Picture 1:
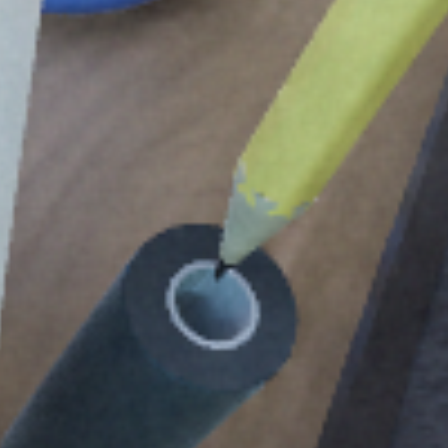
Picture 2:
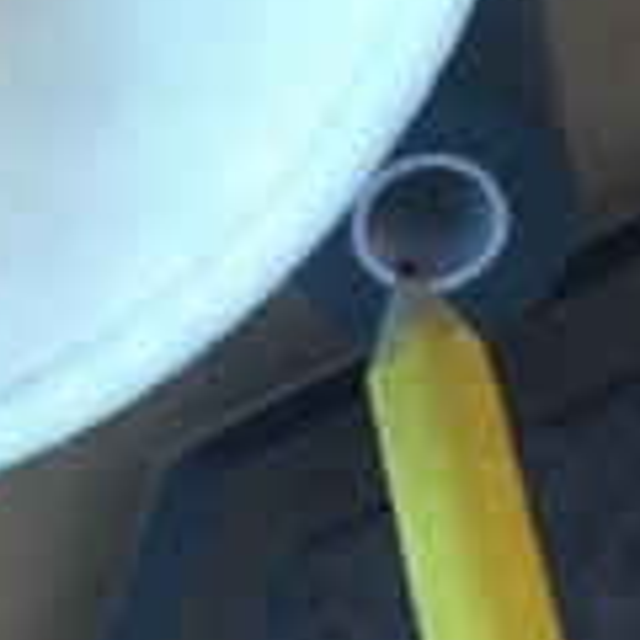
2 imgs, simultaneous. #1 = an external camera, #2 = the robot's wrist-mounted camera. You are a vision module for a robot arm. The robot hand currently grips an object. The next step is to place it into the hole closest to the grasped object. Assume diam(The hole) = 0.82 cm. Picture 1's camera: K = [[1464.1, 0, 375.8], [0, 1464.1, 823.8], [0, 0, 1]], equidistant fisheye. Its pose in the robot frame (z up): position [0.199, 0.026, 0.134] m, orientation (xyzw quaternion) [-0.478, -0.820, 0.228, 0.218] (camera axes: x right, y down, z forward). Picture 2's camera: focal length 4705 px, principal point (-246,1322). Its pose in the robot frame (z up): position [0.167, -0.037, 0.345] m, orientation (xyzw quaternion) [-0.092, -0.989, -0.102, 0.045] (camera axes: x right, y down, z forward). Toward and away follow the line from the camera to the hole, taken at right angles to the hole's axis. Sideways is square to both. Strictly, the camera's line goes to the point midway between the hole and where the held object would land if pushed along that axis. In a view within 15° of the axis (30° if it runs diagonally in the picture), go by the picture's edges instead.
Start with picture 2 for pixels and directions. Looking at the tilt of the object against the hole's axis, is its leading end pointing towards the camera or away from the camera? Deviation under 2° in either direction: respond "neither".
away
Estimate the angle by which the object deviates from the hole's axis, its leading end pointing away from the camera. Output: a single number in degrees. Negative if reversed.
+6
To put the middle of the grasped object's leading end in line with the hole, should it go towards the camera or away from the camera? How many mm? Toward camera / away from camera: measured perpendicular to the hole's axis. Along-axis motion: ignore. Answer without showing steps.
1.6 mm away
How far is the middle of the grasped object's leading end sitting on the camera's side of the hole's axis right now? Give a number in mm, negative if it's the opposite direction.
+1.6
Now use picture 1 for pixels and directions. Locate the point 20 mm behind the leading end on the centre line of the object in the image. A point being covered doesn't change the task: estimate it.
(293,155)
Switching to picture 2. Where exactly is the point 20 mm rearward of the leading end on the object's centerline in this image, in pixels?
(438,410)
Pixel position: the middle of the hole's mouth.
(429,224)
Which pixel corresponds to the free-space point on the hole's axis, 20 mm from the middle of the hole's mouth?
(450,402)
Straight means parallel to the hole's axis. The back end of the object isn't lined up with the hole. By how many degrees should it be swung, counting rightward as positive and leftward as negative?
-3°
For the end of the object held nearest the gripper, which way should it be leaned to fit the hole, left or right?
left
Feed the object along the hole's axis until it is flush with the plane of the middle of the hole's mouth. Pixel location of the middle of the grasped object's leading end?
(397,206)
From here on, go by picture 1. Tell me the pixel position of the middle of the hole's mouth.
(213,304)
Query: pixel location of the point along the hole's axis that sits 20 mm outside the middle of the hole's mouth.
(298,212)
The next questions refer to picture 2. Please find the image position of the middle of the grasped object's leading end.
(403,262)
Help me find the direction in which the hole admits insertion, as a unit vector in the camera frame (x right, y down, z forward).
[0.04, -0.69, 0.72]
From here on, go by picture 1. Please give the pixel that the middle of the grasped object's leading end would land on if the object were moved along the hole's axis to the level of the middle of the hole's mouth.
(191,306)
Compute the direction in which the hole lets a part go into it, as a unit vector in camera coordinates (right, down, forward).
[-0.47, 0.11, 0.88]
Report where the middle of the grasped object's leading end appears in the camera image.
(216,277)
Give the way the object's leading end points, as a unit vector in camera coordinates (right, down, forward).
[-0.41, 0.21, 0.89]
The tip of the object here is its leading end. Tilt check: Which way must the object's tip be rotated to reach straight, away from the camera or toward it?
The tip must be rotated 3° away from the camera.
